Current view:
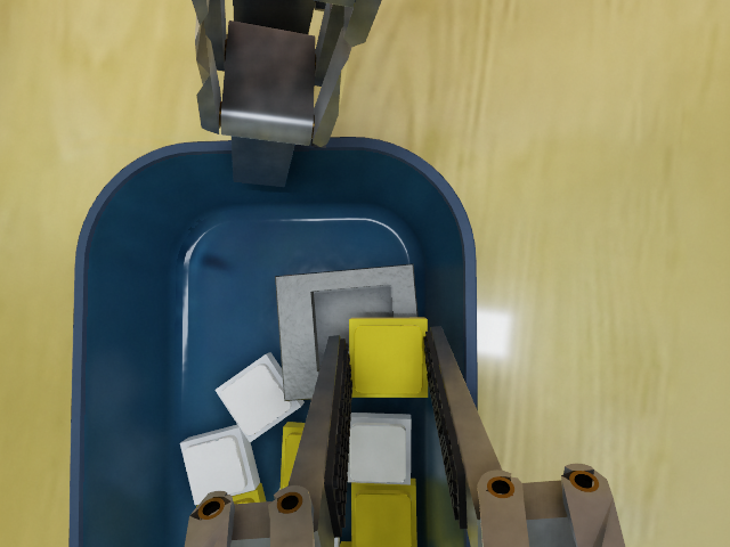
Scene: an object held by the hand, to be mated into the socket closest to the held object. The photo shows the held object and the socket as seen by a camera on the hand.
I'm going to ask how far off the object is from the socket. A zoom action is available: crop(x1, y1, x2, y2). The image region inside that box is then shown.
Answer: crop(220, 200, 530, 510)
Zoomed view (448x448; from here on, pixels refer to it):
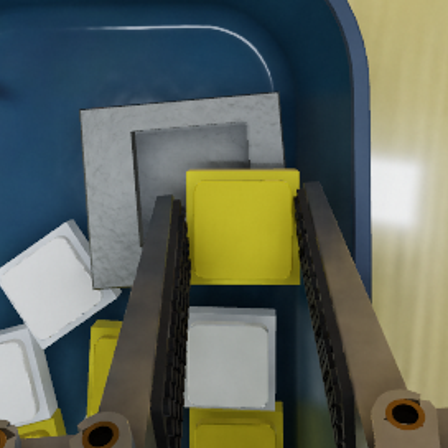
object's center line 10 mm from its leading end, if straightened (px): (242, 227)

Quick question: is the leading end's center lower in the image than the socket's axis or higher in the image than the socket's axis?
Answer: lower

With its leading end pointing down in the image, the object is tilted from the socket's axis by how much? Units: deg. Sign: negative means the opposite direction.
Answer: -1
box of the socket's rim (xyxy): [130, 121, 256, 247]
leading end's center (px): (242, 223)
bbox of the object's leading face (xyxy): [188, 168, 297, 277]
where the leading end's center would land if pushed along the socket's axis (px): (243, 217)
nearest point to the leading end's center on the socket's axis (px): (189, 187)
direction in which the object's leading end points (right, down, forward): [0.05, 0.04, 1.00]

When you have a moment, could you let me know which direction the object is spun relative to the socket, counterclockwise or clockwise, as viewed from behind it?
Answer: Clockwise

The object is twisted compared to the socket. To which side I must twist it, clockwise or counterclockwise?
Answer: Counterclockwise

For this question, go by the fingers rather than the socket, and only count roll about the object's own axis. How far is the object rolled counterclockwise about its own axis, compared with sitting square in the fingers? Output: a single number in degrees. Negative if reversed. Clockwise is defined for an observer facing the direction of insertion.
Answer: -5
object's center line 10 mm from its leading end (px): (242, 227)
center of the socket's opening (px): (192, 184)
